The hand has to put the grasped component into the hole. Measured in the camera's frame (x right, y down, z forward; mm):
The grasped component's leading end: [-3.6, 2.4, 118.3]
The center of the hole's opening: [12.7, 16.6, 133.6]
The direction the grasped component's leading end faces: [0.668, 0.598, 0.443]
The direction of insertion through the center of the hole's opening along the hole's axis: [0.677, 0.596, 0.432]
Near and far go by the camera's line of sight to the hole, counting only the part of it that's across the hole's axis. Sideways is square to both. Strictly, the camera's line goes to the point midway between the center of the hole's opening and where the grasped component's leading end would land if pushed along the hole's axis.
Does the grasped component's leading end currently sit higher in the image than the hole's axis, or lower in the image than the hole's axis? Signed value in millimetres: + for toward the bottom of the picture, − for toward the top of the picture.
0.2

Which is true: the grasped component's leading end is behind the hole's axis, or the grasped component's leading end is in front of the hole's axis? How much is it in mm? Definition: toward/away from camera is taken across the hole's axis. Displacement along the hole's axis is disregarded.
in front, 4.4 mm

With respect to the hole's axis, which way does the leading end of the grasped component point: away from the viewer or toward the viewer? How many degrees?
away, 0.7 degrees

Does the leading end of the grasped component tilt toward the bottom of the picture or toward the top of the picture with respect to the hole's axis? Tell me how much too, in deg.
down, 0.4 degrees
